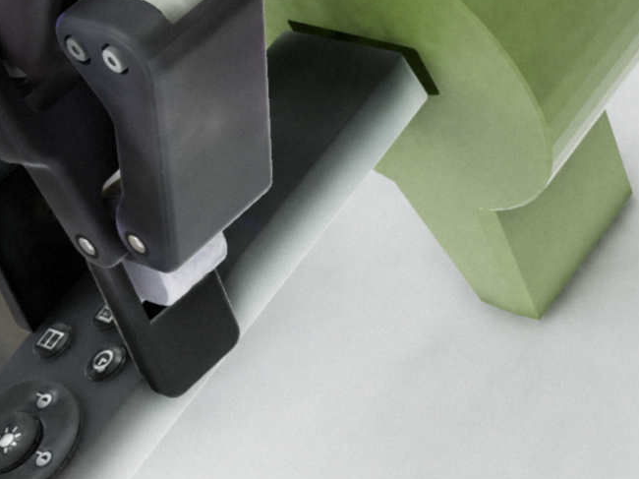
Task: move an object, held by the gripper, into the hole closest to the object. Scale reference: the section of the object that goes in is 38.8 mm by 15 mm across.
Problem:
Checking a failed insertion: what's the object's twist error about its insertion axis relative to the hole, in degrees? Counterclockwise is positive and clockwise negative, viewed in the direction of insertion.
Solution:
3.2°
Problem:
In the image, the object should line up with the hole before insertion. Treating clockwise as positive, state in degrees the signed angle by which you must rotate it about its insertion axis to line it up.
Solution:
+3.2°
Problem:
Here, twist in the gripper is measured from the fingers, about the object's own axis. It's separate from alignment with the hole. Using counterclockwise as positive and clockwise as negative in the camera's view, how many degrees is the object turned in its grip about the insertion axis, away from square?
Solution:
+5.1°
